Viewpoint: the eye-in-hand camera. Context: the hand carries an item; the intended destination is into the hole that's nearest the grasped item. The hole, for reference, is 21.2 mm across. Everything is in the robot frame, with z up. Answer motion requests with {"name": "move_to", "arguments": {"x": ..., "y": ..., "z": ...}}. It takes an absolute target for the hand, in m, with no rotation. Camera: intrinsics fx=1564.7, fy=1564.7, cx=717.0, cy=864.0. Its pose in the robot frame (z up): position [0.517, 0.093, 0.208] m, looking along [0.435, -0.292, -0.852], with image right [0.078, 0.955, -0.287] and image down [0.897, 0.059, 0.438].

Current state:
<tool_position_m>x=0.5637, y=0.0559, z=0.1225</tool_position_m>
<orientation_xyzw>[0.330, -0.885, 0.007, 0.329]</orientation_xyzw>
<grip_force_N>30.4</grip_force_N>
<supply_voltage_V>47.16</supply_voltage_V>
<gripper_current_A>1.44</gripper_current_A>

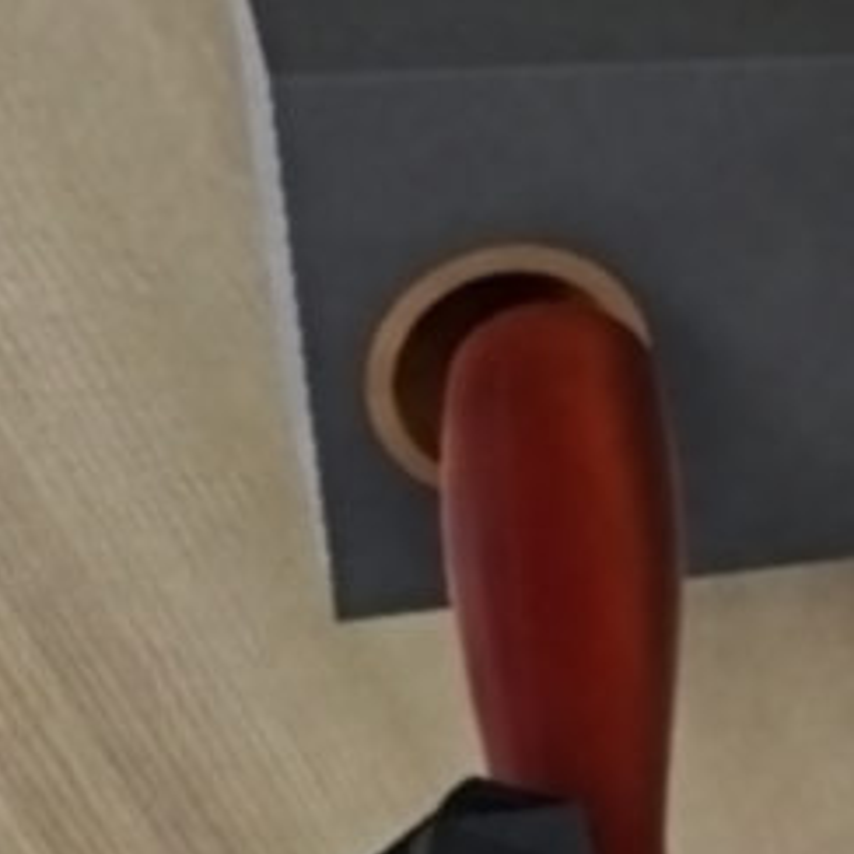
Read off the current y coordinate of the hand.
0.0559
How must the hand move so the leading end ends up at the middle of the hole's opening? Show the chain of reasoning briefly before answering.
Now at x=0.5637, y=0.0559, z=0.1225
Move by x=0.0006, y=-0.0064, z=-0.0056
x: 0.5637 + 0.0006 = 0.5643
y: 0.0559 - 0.0064 = 0.0495
z: 0.1225 - 0.0056 = 0.1169
Answer: {"name": "move_to", "arguments": {"x": 0.5643, "y": 0.0495, "z": 0.1169}}
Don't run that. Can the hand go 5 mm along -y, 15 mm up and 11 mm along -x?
{"name": "move_to", "arguments": {"x": 0.5527, "y": 0.0509, "z": 0.1375}}
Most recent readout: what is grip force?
30.4 N
